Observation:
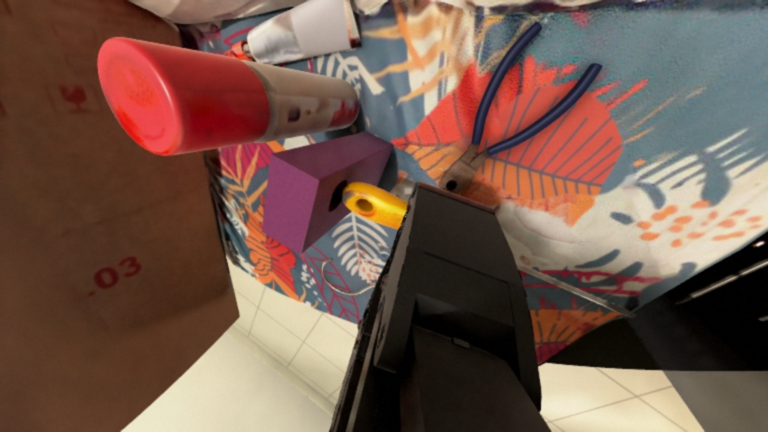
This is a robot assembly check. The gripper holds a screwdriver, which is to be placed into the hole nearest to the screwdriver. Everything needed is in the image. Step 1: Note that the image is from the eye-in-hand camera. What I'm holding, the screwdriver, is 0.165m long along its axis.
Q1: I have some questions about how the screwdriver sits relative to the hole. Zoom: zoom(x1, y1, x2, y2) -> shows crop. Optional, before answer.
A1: zoom(320, 150, 420, 250)
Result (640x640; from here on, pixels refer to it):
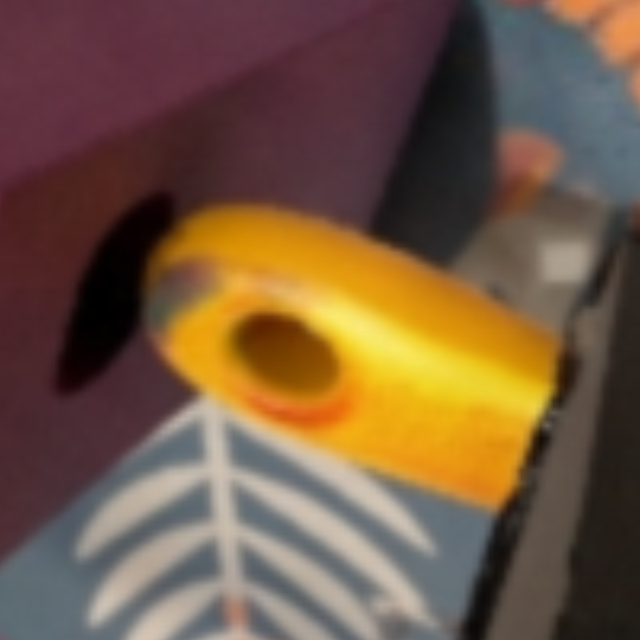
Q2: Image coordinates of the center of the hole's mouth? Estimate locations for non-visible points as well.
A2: [115, 294]
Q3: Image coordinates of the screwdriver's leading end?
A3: [150, 260]
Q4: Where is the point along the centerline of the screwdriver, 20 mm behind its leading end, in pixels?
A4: [347, 346]
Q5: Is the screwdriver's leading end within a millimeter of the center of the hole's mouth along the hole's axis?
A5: yes
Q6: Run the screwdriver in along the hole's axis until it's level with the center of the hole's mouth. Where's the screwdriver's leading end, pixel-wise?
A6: [147, 258]
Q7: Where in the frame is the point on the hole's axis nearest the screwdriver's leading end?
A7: [118, 296]
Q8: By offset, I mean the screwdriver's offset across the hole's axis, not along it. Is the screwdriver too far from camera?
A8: Yes
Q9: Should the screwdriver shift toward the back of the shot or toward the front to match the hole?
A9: Toward the front
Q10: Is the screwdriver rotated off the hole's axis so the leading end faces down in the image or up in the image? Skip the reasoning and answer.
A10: down
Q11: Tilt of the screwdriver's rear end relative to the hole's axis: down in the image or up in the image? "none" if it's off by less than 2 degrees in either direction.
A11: up
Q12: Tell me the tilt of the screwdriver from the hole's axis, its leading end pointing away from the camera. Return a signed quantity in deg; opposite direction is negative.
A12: -0.3
